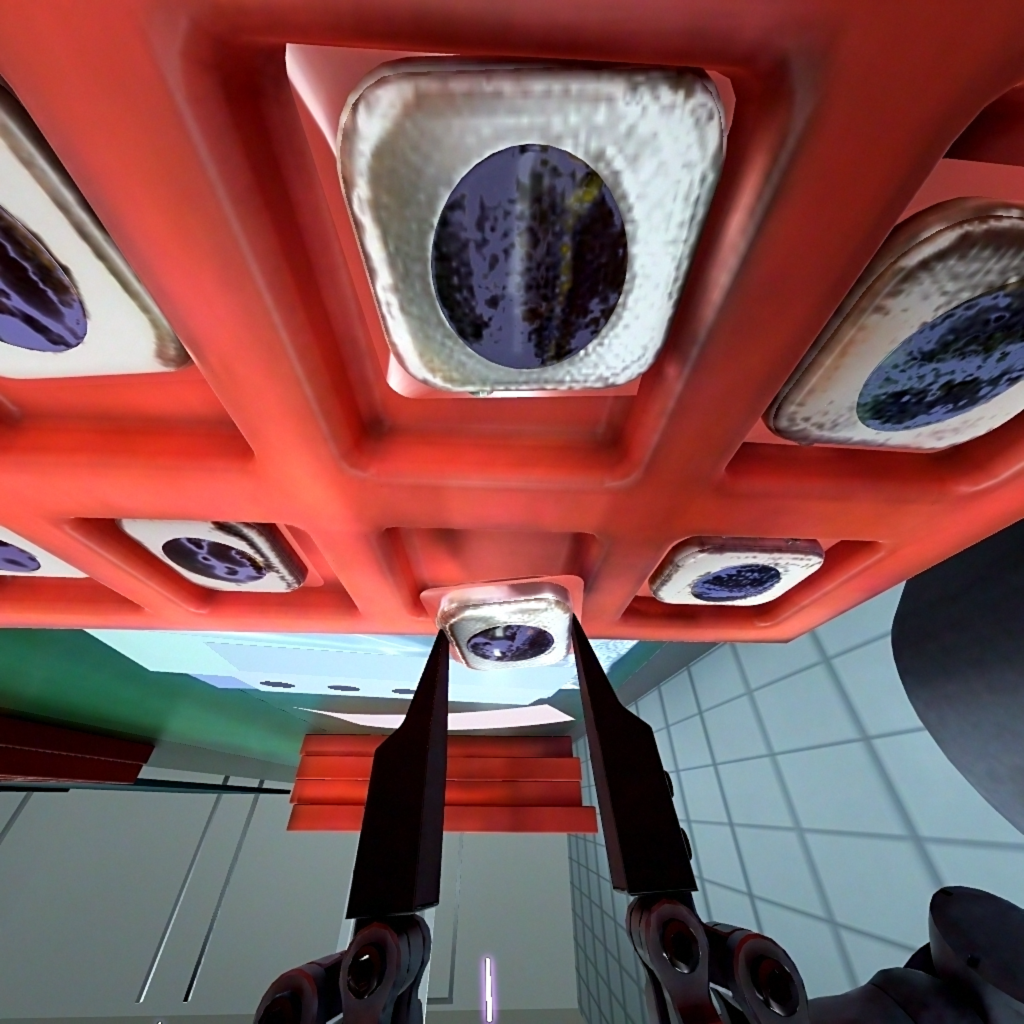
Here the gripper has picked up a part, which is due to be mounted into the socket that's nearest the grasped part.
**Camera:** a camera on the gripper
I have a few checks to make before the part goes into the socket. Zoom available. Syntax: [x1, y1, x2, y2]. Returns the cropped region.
[310, 410, 750, 850]
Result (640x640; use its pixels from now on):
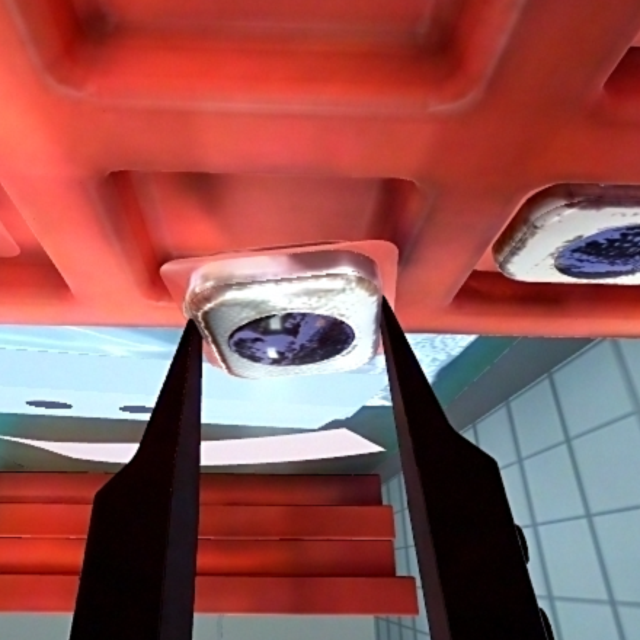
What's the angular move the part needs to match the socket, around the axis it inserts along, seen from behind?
9 degrees clockwise
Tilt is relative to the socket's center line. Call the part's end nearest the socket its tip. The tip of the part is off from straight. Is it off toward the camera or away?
away
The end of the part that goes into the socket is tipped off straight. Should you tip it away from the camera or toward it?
toward
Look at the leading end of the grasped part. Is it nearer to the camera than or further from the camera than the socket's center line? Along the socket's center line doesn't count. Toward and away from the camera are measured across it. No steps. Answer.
further
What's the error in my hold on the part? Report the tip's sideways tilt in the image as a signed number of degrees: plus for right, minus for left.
-3°
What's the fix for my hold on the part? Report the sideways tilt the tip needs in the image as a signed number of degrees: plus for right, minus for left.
3°
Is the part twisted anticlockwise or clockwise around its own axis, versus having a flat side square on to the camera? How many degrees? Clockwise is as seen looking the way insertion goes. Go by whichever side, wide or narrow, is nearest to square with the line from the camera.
5 degrees anticlockwise
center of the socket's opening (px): x=263, y=255
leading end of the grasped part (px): x=289, y=297
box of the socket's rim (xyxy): [90, 169, 434, 311]
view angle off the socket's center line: 63 degrees
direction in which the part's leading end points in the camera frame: [-0.05, -0.73, 0.68]
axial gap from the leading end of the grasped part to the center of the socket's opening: 5.6 mm
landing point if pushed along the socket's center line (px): x=289, y=273
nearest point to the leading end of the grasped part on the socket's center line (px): x=262, y=279
